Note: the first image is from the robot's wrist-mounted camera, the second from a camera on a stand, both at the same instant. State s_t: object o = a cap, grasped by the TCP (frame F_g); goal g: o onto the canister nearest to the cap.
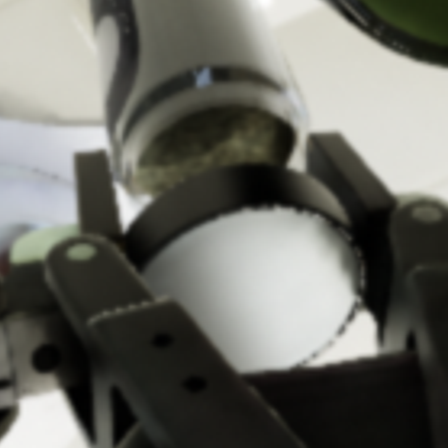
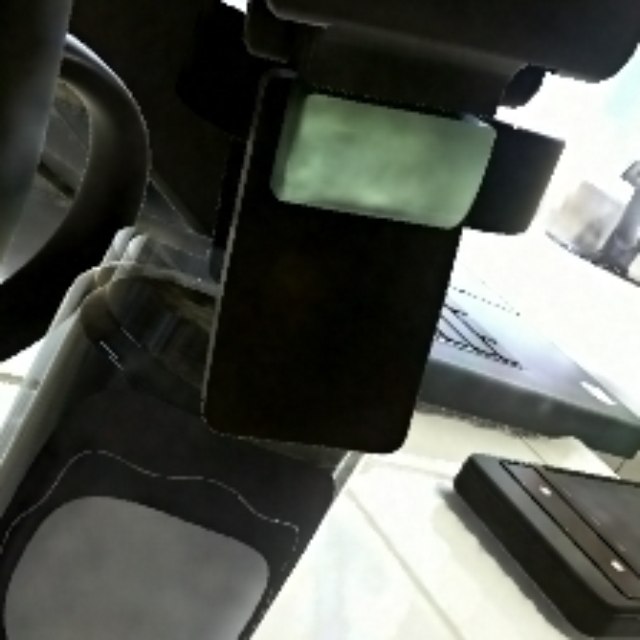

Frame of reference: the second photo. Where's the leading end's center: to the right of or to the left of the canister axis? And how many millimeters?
1.2 mm right
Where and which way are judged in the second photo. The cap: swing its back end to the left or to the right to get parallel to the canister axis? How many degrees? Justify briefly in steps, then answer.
Leading end at (356, 157)
10 mm back along its center line: (386, 77)
If it were straight, that would be at (399, 83)
The difference has a component of 13.6 px to the left
At about 8.63 px/mm, that's 13.6 / 8.63 = 1.6 mm
Its back end leans asin(1.6 / 10) = 9° that way, so its leading end points to the right
Final answer: 9° right
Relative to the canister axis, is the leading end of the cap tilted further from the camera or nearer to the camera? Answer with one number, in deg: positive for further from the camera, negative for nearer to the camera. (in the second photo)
2
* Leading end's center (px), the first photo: (233, 263)
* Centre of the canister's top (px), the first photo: (215, 155)
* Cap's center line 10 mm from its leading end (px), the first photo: (244, 300)
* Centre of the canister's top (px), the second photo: (238, 344)
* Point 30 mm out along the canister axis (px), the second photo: (355, 139)
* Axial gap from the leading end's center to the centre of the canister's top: 28.4 mm
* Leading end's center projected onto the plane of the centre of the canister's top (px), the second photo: (244, 352)
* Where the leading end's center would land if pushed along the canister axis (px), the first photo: (206, 159)
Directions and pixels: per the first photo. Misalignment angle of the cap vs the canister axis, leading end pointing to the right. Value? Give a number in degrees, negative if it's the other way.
-2
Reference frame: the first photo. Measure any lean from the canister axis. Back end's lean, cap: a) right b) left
a
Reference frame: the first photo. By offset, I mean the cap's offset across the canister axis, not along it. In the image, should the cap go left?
No
